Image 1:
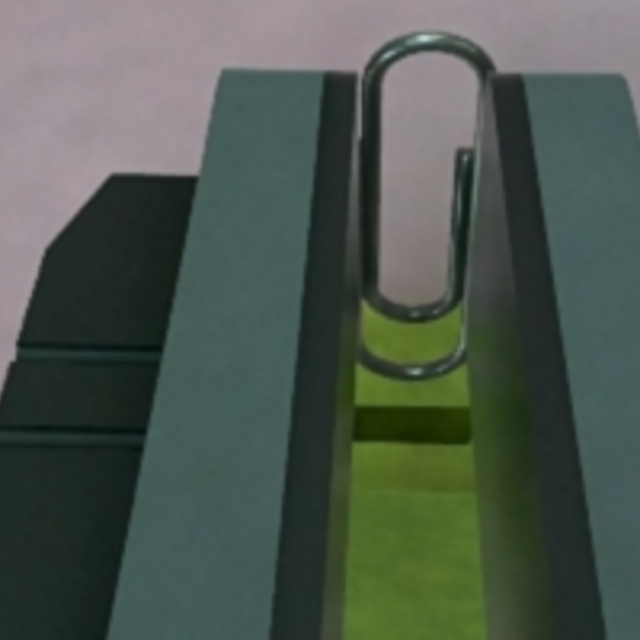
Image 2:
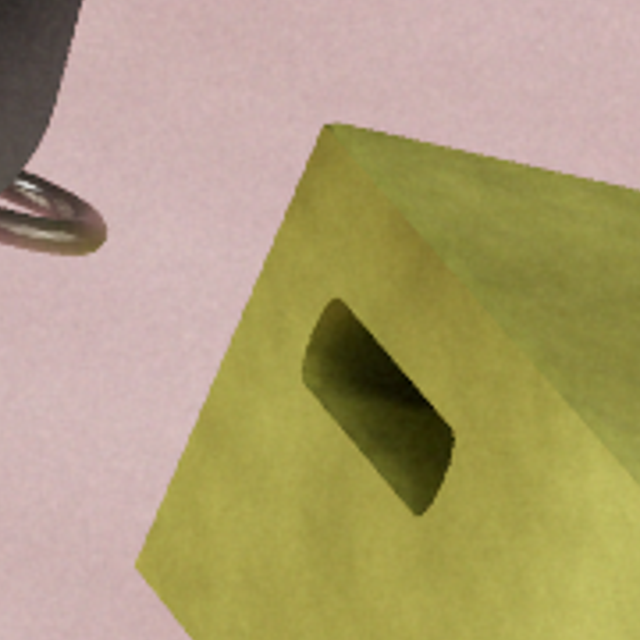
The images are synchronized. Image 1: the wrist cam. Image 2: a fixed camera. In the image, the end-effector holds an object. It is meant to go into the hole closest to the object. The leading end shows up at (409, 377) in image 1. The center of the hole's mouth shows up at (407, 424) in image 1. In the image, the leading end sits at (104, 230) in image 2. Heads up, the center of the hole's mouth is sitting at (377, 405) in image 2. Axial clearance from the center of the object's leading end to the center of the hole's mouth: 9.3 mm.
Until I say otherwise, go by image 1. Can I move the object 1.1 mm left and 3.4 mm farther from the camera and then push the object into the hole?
Not yet. Tilt the object's back end 12° left and 4° farther from the camera, pivoting on its leading end. Roll it 9° clockwise, as seen from its back end. Then make that move, and guide it straight in.
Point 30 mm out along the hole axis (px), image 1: (297, 114)
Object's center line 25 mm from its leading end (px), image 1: (421, 84)
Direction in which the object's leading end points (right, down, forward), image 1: [-0.03, 0.77, 0.64]
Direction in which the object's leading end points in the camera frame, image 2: [0.91, 0.27, 0.30]
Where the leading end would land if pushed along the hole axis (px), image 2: (377, 289)
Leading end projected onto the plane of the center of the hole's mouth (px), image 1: (437, 459)
